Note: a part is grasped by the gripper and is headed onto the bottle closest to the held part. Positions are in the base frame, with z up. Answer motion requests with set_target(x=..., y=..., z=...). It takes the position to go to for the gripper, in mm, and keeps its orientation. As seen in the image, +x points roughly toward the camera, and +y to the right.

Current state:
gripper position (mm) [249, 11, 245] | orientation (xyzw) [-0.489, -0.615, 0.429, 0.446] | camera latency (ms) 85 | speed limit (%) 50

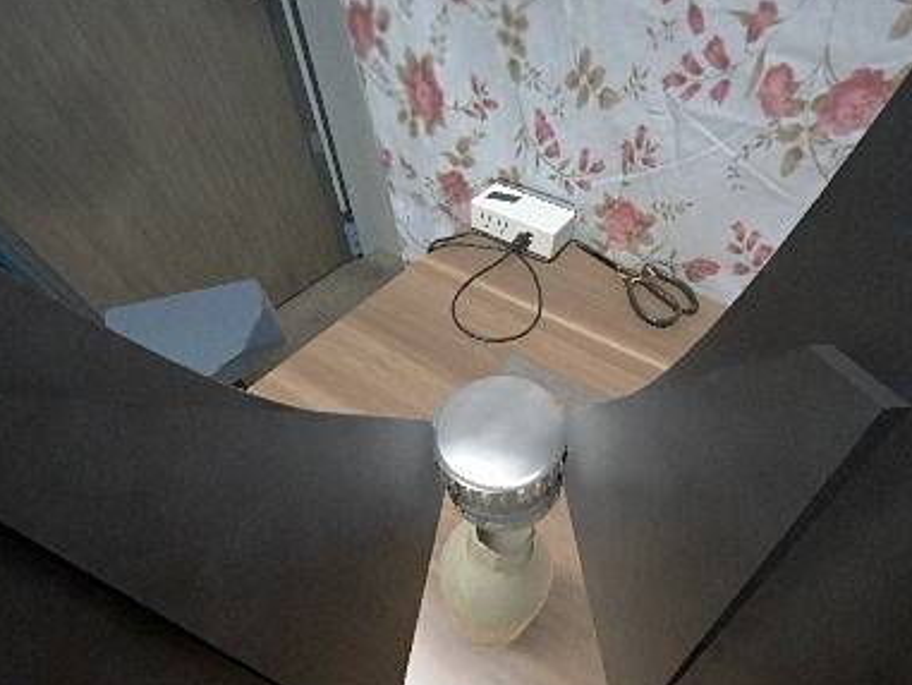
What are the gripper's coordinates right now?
[249, 11, 245]
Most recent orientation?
[-0.489, -0.615, 0.429, 0.446]
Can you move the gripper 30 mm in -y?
set_target(x=249, y=-19, z=245)
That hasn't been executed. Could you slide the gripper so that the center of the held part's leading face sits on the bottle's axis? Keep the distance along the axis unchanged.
set_target(x=243, y=13, z=245)
